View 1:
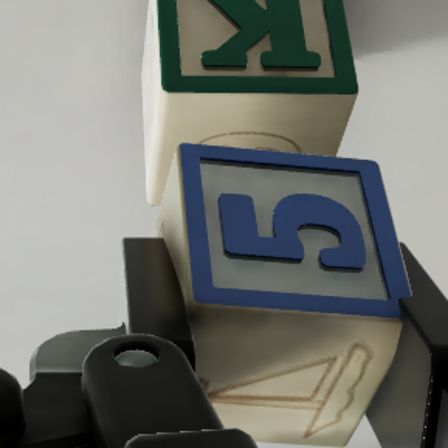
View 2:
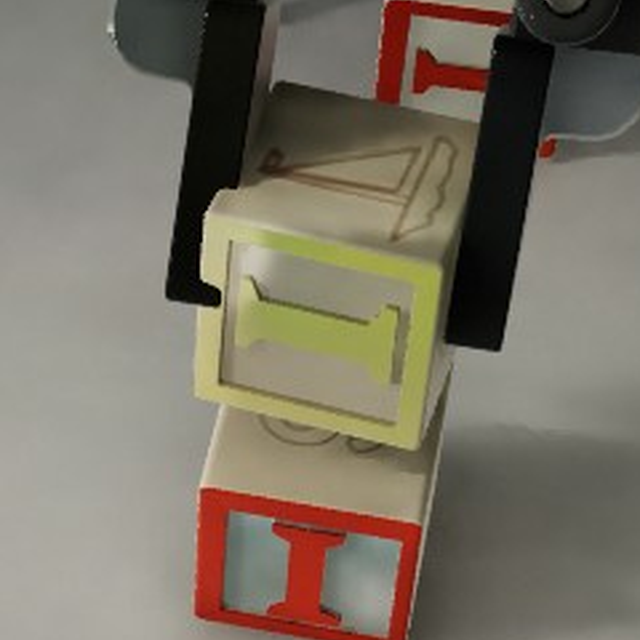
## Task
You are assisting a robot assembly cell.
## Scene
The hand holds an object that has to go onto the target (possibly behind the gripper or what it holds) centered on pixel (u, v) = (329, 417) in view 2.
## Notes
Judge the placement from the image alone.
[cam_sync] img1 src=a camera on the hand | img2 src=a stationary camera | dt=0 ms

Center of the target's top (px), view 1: (246, 154)
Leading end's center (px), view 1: (252, 221)
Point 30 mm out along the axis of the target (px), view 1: (264, 322)
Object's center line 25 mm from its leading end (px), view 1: (272, 357)
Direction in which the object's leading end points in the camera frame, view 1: [-0.01, -0.74, 0.68]
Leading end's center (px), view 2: (335, 352)
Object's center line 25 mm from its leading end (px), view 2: (353, 196)
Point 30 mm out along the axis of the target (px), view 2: (345, 262)
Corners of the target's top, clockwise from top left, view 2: (241, 315), (456, 350), (424, 527), (197, 487)
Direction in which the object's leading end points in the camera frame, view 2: [-0.04, 0.76, 0.65]
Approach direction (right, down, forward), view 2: [-0.01, 0.65, 0.76]
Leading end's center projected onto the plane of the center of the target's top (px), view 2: (329, 415)
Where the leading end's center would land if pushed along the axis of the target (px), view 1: (245, 153)

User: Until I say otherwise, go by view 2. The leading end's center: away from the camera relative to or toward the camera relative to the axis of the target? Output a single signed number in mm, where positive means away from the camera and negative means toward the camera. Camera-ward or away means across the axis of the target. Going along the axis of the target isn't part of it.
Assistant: +0.3

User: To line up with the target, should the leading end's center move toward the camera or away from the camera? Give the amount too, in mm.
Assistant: Toward, 0.3 mm

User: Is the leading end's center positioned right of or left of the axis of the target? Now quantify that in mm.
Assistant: Left, 0.1 mm

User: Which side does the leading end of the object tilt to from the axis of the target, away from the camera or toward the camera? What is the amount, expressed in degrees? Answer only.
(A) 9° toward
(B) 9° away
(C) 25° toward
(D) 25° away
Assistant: A

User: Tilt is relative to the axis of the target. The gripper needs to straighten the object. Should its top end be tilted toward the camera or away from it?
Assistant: toward

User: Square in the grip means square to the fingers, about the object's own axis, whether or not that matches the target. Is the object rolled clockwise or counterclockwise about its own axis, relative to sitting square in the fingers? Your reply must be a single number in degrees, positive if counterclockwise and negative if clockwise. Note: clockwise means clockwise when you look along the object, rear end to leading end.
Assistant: -6

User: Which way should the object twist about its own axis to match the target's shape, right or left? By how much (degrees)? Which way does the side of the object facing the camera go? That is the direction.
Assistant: Right, 6°

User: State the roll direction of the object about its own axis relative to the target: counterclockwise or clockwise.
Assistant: Clockwise

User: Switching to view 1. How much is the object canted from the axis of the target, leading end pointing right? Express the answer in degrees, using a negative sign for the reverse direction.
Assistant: -2

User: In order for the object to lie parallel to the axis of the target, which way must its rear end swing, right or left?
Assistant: Left
